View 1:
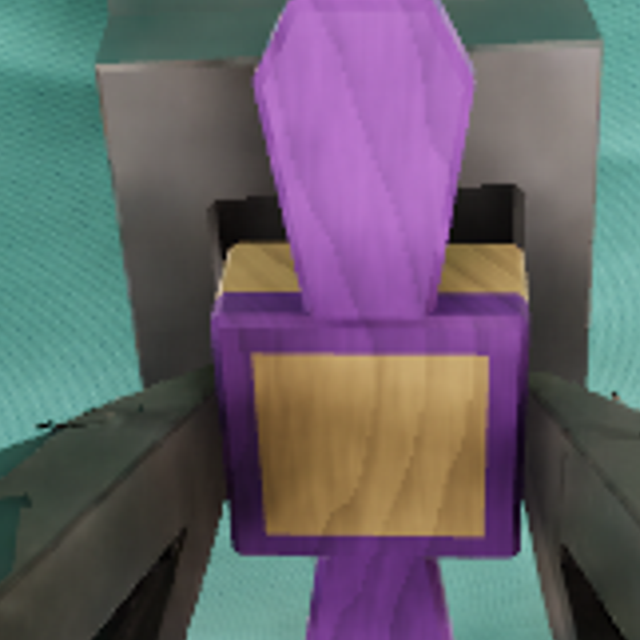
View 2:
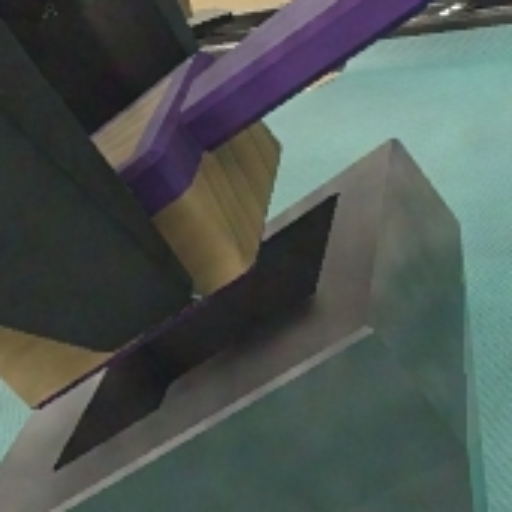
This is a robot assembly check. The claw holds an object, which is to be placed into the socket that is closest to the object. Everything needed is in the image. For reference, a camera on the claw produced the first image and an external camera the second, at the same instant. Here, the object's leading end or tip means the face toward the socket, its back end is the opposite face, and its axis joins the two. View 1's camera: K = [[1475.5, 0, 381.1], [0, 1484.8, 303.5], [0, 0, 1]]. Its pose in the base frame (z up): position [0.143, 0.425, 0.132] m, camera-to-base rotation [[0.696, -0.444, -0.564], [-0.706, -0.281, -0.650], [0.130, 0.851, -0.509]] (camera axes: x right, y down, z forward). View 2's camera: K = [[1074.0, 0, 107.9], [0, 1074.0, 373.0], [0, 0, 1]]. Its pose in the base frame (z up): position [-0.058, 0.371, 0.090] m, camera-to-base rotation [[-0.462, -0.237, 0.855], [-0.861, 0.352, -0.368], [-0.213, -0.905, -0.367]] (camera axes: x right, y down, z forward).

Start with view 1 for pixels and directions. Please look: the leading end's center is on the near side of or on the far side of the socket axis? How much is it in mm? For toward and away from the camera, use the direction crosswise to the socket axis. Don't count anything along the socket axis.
Far side, 0.1 mm
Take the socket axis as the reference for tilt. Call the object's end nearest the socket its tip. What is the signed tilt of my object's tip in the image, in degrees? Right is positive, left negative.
4.7°
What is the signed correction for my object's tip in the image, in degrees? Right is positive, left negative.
-4.7°
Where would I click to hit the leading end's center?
(378, 360)
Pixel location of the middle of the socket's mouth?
(372, 327)
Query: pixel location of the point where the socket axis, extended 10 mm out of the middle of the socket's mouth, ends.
(375, 376)
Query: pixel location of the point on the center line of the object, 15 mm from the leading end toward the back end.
(372, 444)
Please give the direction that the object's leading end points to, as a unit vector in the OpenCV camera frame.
[0.04, -0.54, 0.84]
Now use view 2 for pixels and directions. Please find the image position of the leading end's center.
(164, 278)
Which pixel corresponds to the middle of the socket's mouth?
(201, 325)
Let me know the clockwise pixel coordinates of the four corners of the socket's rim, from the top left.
(127, 332), (340, 189), (309, 316), (48, 476)
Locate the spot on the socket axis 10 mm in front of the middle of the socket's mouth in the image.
(146, 259)
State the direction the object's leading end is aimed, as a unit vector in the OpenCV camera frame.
[0.65, 0.70, 0.30]
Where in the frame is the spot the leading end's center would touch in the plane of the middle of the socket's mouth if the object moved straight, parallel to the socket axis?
(202, 323)
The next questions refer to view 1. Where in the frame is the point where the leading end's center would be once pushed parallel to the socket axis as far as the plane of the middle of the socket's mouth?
(375, 327)
